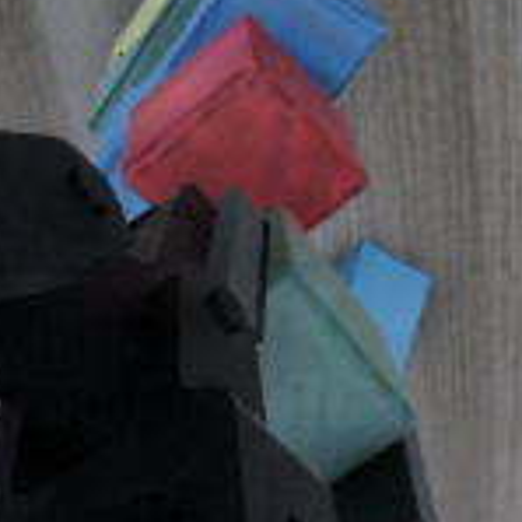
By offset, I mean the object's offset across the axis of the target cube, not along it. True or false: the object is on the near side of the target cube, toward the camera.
False
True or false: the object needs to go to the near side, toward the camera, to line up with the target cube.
True
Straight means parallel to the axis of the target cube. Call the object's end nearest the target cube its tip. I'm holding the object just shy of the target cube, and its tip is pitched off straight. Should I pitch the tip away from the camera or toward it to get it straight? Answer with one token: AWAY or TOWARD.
TOWARD
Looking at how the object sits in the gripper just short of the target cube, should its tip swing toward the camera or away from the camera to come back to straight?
Its tip should swing 11.1° toward the camera.
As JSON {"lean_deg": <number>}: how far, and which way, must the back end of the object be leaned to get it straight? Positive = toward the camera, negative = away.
{"lean_deg": -11.1}
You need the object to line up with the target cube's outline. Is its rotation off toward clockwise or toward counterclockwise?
It's off toward clockwise.
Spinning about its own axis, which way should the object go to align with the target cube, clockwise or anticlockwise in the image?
It should go anticlockwise.
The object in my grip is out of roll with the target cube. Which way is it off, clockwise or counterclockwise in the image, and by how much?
Clockwise, by 5.2°.
